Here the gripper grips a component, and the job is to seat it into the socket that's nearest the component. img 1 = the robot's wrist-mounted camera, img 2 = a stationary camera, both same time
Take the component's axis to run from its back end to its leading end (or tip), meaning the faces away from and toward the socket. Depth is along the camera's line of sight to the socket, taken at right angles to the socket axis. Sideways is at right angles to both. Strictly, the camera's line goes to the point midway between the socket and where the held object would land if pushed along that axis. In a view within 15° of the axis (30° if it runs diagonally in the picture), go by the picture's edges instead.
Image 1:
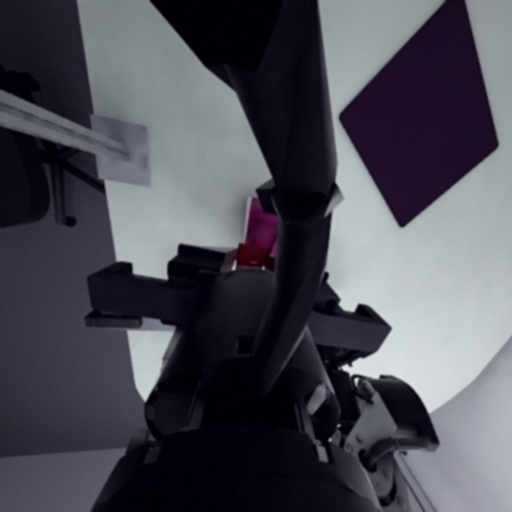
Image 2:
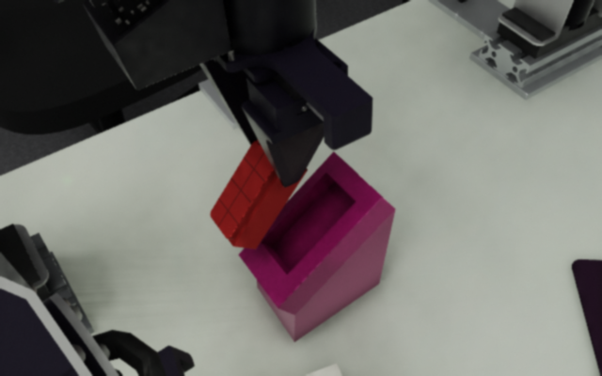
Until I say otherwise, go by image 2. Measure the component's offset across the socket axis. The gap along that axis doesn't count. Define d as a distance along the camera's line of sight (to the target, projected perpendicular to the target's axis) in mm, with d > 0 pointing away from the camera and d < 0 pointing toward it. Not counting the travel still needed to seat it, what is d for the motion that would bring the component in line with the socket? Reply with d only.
-15
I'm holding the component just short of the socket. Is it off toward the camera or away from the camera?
It's off away from the camera.
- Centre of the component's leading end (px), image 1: [250, 255]
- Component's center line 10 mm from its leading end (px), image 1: [249, 263]
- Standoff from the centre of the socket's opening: 31 mm
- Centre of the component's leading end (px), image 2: [268, 195]
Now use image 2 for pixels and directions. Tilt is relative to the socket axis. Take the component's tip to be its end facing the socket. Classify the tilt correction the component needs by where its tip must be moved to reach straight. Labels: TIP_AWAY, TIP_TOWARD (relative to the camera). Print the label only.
TIP_AWAY
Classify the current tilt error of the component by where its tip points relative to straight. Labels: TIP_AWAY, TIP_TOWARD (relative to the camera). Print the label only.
TIP_TOWARD
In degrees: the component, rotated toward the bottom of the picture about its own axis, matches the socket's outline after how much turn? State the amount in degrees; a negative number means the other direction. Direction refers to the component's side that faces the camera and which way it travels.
-1
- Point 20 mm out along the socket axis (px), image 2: [291, 212]
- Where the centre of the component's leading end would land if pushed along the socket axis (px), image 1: [253, 238]
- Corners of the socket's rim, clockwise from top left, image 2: [326, 172], [355, 201], [286, 275], [261, 242]
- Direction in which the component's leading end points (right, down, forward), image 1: [0.13, -0.92, 0.38]
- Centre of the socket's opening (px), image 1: [263, 238]
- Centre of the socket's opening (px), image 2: [306, 222]
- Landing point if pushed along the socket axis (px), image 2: [293, 212]
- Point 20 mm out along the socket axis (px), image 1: [262, 250]
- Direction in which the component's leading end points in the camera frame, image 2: [0.66, 0.15, 0.73]
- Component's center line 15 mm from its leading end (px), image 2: [251, 192]
